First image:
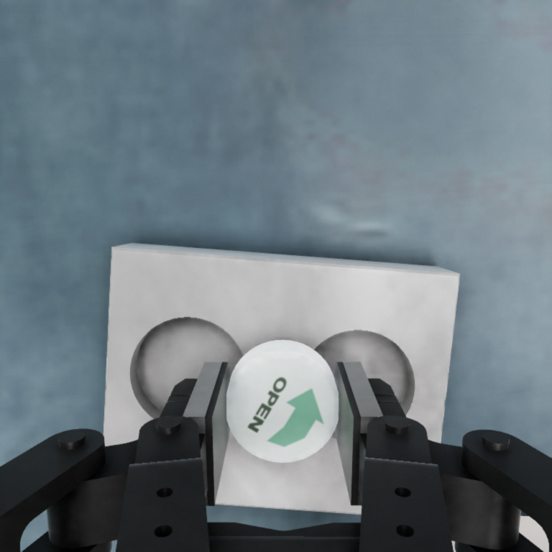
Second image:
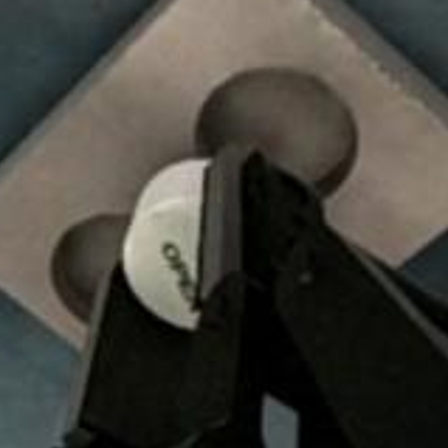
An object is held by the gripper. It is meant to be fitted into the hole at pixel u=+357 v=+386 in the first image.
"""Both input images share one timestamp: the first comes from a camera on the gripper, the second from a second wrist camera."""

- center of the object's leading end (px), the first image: (282, 392)
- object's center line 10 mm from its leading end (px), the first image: (282, 403)
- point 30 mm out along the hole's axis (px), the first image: (375, 424)
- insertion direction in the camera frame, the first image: [0.00, -0.11, 0.99]
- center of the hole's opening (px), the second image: (275, 141)
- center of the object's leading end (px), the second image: (209, 223)
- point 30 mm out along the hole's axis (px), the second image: (271, 233)
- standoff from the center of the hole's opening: 0.47 cm
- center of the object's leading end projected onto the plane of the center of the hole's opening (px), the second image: (211, 210)
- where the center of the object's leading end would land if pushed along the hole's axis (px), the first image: (282, 387)
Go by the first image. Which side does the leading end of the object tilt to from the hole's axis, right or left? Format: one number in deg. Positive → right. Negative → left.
+0.2
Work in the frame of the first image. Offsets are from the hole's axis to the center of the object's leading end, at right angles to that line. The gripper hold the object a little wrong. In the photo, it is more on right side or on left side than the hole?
Left side
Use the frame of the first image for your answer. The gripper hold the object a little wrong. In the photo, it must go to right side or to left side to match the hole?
Right side
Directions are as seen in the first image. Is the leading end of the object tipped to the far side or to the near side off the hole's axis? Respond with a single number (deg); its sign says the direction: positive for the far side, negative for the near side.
+1.3
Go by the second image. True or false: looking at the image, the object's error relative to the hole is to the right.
False
